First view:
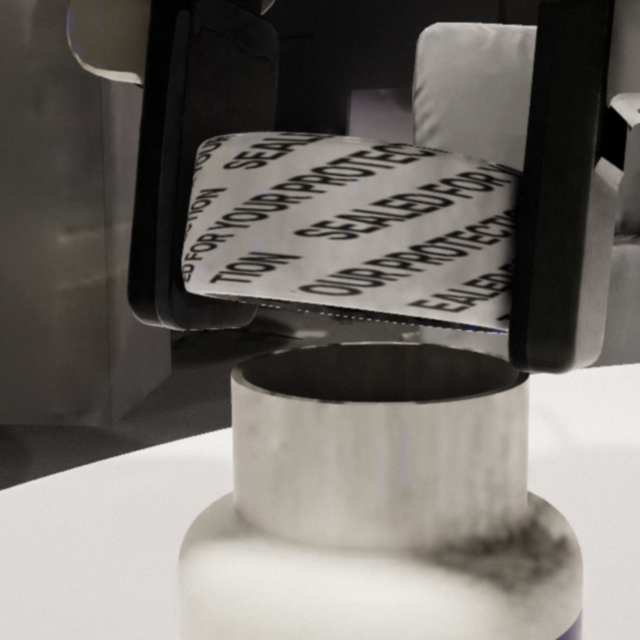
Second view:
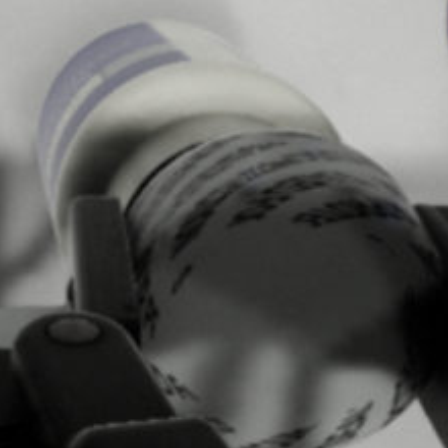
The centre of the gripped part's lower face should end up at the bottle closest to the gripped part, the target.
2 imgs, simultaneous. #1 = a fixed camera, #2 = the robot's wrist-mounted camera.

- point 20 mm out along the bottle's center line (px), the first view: [380, 191]

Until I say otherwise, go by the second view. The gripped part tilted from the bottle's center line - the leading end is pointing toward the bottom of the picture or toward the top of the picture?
up

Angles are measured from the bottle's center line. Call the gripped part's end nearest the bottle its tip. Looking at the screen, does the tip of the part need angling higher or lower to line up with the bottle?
Lower
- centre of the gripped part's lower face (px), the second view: [263, 260]
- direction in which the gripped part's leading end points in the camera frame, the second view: [0.01, -0.40, 0.92]

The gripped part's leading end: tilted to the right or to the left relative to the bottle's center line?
right
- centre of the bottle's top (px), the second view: [236, 256]
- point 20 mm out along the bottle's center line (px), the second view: [270, 305]
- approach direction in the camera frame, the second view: [-0.04, -0.18, 0.98]
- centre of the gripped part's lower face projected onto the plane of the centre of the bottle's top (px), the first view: [358, 370]
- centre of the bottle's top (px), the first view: [380, 369]
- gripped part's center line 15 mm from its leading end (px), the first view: [374, 181]

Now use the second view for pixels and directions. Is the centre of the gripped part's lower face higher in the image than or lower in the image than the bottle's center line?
higher

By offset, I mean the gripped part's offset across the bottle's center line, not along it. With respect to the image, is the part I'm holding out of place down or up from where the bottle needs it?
up
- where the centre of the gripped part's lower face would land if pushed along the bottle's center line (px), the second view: [253, 246]
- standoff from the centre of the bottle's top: 6 mm
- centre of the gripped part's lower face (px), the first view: [357, 313]
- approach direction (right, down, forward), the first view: [0.00, 0.99, 0.16]
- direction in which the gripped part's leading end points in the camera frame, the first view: [-0.13, 0.99, -0.04]
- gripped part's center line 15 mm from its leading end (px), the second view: [283, 324]
